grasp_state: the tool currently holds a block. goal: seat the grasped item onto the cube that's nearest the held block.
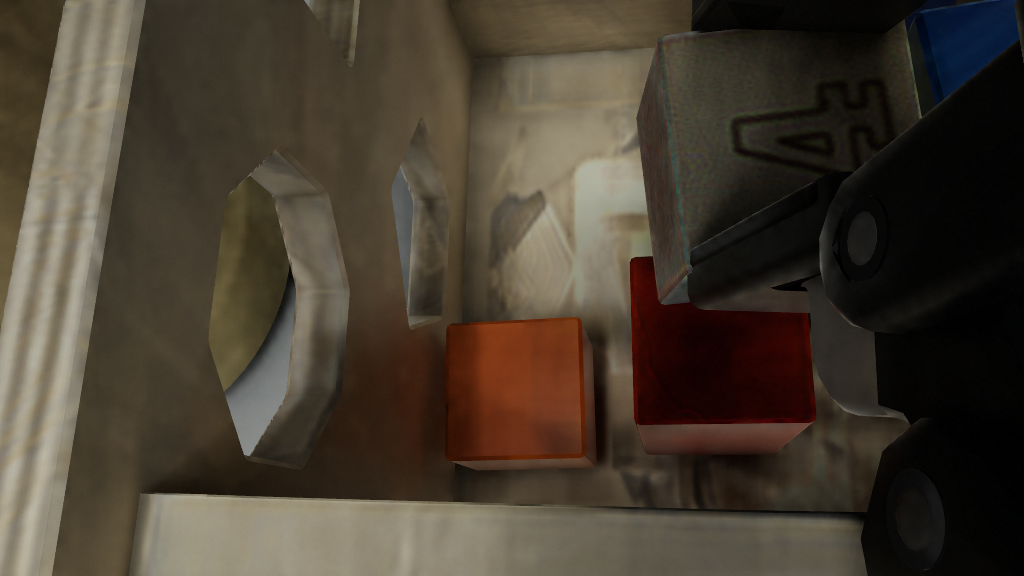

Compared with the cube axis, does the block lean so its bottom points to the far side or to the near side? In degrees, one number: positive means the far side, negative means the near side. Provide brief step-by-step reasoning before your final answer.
Bottom at (745, 197)
20 mm back along its center line: (779, 156)
If it were straight, that would be at (758, 140)
The difference has a component of 11.6 px to the near side
At about 7.43 px/mm, that's 11.6 / 7.43 = 1.6 mm
Its back end leans asin(1.6 / 20) = 5° that way, so its bottom points to the far side
Answer: 5
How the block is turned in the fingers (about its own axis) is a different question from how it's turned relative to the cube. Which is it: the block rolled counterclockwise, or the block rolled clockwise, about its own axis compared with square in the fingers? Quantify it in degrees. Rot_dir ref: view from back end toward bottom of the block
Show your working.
Across its bottom, its midline runs from (732, 103) to (759, 295)
Square in the fingers, that would run from (746, 102) to (745, 296)
So it's rolled about 8° counterclockwise
Answer: 8° counterclockwise
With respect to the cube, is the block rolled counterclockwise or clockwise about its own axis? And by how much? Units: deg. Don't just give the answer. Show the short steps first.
Across its bottom, its midline runs from (732, 103) to (759, 295)
Matched to the cube, that would run from (741, 102) to (750, 296)
So it's rolled about 5° counterclockwise
Answer: 5° counterclockwise
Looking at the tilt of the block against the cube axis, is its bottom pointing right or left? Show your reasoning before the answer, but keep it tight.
Bottom at (745, 197)
20 mm back along its center line: (779, 156)
If it were straight, that would be at (758, 140)
The difference has a component of 24.5 px right
At about 8.25 px/mm, that's 24.5 / 8.25 = 3.0 mm
Its back end leans asin(3.0 / 20) = 9° that way, so its bottom points left
Answer: left
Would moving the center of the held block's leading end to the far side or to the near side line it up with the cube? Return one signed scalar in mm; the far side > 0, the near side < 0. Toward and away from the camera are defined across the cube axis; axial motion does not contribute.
-16.6
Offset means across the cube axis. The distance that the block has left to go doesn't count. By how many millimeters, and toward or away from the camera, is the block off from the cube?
16.6 mm away from the camera.
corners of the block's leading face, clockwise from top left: (634, 113), (831, 92), (862, 285), (658, 306)
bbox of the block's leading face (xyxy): [634, 92, 862, 306]
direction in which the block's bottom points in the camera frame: [0.05, 0.16, 0.99]
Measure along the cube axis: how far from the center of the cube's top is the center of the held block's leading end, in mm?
Can't tell exactly when looking along the axis: about 12 to 28 mm. A side view would help.
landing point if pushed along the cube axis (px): (736, 240)
